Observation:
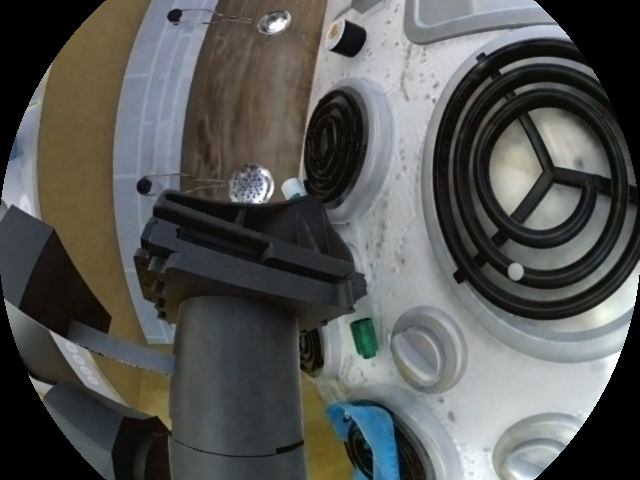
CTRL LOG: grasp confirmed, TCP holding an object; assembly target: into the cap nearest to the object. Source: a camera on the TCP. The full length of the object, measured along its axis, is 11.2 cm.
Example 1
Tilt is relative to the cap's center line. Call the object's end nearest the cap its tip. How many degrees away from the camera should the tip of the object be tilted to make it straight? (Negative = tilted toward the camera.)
8.3°

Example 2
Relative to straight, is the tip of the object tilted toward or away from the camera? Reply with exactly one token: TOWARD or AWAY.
TOWARD

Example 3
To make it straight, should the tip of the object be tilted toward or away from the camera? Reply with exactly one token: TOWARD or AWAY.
AWAY

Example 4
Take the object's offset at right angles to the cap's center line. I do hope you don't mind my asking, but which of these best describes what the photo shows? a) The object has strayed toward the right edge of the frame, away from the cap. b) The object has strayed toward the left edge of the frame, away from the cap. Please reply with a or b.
b

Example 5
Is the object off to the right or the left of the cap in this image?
The left

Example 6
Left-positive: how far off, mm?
3 mm

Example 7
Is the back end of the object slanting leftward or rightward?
It slants leftward.

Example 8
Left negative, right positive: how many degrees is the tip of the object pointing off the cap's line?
11.8°

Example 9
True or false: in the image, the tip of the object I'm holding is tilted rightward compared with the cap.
True
